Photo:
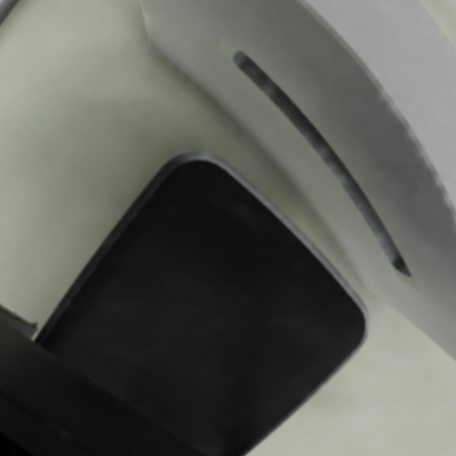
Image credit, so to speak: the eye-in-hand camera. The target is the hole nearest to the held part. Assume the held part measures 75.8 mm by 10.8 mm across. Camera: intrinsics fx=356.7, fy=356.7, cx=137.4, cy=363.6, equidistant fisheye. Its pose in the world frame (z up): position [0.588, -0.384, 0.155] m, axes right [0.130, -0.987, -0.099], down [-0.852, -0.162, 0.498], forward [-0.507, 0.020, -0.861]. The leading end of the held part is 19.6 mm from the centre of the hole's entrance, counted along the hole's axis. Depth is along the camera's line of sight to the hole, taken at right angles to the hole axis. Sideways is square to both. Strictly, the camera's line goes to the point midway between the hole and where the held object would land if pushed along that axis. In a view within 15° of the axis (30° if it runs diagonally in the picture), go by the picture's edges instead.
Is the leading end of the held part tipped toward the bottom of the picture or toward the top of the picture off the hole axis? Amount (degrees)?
7° up
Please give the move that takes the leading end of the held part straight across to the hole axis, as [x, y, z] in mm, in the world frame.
[4.4, 6.0, -0.2]
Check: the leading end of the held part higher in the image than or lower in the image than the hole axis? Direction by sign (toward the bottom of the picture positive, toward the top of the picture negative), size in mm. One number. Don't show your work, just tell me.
7.2
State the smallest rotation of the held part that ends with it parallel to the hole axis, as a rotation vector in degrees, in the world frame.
[-2, -3, -6]
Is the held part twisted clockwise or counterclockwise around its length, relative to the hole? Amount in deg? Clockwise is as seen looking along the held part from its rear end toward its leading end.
0°
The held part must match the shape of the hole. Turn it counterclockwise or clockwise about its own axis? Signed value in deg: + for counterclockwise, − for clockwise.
0
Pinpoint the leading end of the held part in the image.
(301, 232)
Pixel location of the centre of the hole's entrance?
(336, 166)
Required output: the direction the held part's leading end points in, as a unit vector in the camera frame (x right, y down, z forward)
[0.61, -0.69, -0.40]
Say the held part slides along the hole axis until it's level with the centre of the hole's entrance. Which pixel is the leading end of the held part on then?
(352, 188)
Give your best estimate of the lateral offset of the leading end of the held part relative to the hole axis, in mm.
7.4
